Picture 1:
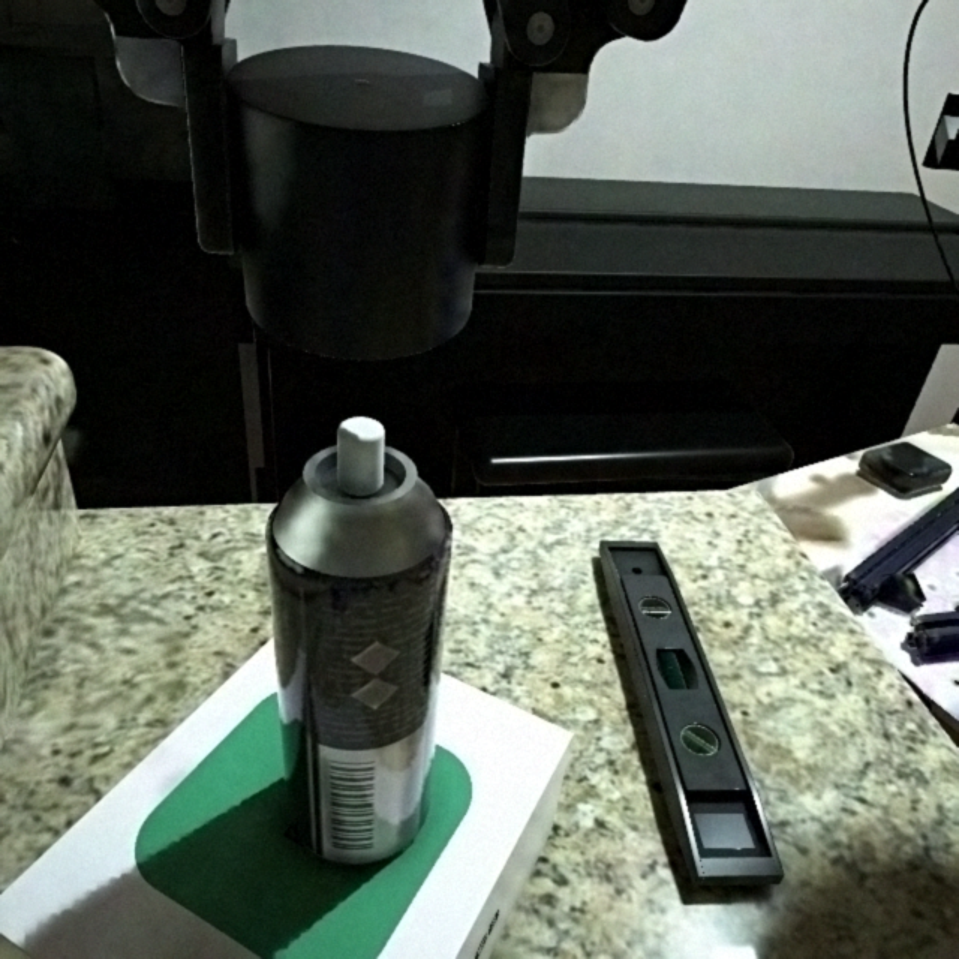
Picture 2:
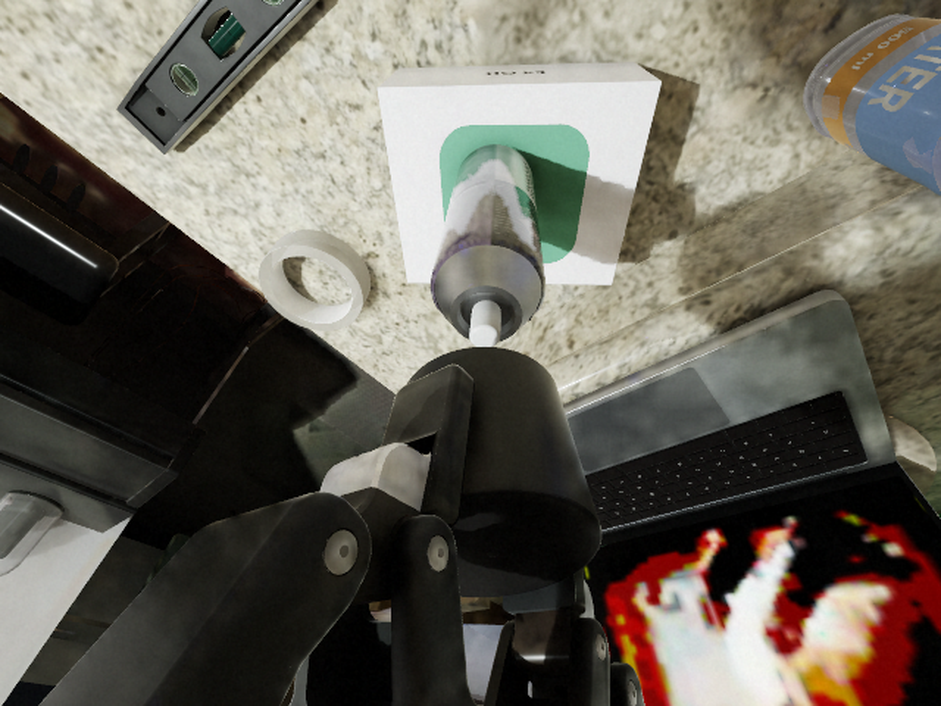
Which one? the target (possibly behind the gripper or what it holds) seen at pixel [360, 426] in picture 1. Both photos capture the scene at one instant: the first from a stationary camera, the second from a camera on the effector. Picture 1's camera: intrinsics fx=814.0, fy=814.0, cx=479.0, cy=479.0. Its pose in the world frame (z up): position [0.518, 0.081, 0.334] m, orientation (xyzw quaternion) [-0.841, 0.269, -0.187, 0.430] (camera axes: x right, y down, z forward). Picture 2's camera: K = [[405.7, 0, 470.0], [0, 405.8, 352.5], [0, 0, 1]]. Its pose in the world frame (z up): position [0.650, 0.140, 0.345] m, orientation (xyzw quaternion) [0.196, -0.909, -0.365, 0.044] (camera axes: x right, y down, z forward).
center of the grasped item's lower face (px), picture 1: (360, 297)
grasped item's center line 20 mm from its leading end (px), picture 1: (360, 215)
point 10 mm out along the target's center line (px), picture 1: (360, 392)
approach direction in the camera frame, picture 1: [-0.08, 0.82, 0.56]
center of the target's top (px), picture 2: (484, 338)
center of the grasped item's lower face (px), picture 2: (479, 408)
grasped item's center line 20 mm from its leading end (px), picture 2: (484, 459)
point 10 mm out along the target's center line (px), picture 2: (483, 356)
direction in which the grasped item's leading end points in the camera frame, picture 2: [-0.05, -0.62, 0.78]
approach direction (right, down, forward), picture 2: [0.06, -0.68, 0.73]
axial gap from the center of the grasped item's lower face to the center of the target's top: 0.0345 m
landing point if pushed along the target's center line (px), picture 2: (484, 339)
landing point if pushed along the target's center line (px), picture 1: (360, 426)
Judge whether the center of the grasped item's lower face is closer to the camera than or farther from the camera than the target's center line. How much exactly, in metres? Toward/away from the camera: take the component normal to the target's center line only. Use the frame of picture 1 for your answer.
0.0004 m farther
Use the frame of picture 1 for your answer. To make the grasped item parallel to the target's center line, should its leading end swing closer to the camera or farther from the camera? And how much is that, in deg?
8° closer
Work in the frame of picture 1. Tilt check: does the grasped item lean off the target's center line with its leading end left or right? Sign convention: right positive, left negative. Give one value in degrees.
0
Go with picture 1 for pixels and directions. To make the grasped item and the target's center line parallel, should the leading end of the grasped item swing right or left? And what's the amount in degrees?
0°
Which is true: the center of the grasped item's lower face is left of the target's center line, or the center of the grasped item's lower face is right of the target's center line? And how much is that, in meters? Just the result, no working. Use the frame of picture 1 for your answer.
0.0000 m
